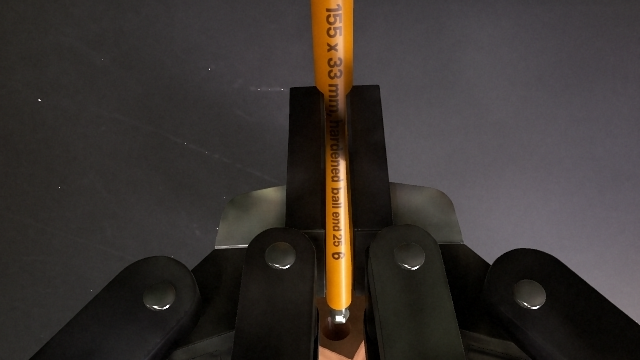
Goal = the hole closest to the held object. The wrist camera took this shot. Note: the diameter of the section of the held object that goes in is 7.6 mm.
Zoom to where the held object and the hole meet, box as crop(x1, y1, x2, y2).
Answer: crop(250, 210, 400, 360)
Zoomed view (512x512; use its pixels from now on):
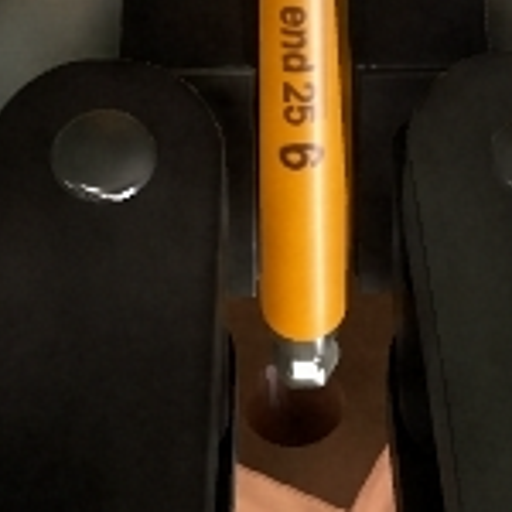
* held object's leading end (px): (304, 365)
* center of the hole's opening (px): (293, 402)
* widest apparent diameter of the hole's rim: 103 px
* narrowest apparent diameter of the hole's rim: 86 px
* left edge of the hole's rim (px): (241, 404)
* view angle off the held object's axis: 27 degrees
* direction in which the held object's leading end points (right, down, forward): [0.03, 0.63, 0.78]
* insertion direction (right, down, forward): [0.04, 0.74, 0.68]
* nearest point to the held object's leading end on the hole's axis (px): (288, 299)
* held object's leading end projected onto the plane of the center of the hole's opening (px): (308, 468)

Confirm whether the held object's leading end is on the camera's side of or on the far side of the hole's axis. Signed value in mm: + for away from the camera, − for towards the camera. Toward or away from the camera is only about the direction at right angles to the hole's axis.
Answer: -7.7

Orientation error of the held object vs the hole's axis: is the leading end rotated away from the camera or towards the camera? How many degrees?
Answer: away, 8 degrees

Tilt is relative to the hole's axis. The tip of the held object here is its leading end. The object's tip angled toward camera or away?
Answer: away
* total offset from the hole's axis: 7.8 mm
